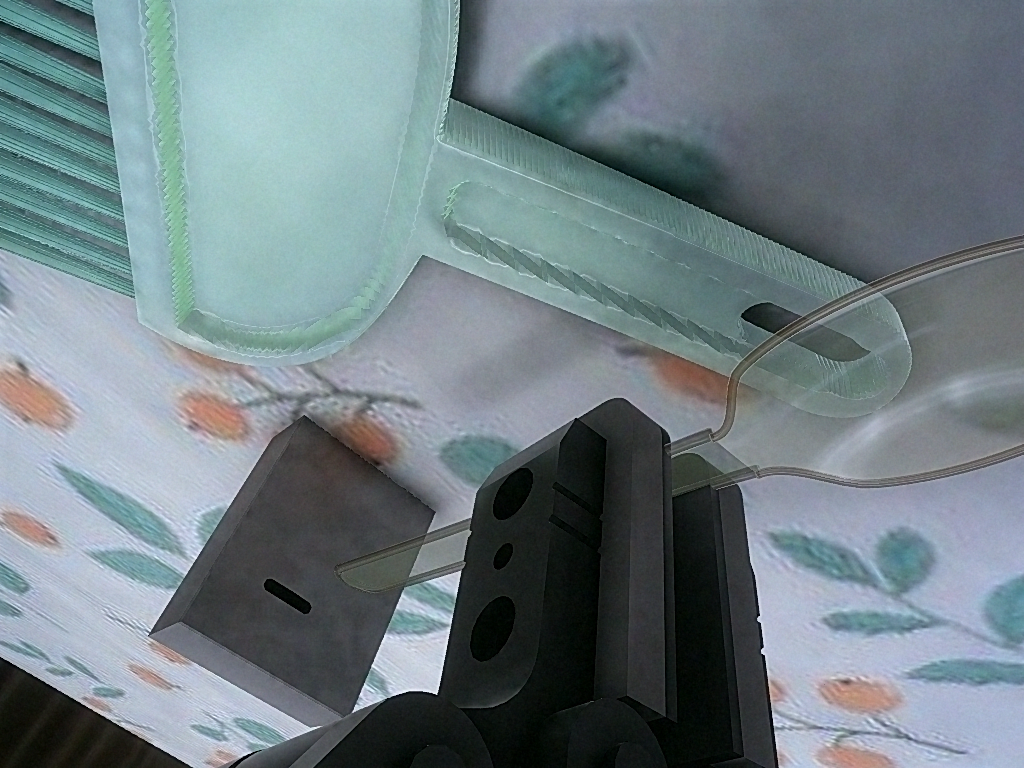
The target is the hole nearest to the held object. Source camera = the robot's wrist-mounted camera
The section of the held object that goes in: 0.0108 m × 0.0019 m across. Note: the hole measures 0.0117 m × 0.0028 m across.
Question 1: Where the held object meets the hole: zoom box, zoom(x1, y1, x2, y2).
zoom(210, 488, 490, 768)
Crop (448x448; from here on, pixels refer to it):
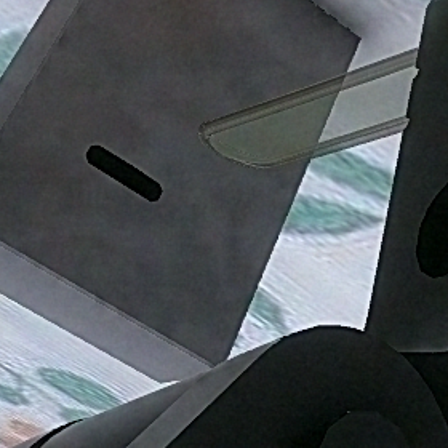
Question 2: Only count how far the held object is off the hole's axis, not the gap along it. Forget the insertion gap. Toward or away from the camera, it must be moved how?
Away from the camera
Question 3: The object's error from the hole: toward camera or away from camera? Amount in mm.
Toward camera, 2 mm.
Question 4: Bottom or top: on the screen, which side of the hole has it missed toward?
bottom
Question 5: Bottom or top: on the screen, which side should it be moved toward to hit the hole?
top
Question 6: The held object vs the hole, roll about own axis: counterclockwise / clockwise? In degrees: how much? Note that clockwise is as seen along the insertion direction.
6° counterclockwise
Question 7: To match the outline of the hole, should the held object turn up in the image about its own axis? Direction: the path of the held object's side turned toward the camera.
Yes
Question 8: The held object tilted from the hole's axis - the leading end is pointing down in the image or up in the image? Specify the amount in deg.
1° up
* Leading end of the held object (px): (221, 152)
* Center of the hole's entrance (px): (124, 173)
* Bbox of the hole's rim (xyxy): [86, 145, 161, 201]
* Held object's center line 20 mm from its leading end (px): (317, 118)
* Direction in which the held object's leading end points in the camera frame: [-0.65, 0.35, 0.68]
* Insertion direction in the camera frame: [-0.65, 0.37, 0.67]
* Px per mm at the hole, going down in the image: 7.7
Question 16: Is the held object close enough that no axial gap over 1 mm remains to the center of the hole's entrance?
No
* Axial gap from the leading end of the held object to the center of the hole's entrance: 26 mm
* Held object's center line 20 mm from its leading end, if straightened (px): (317, 115)
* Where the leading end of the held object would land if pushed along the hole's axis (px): (119, 192)
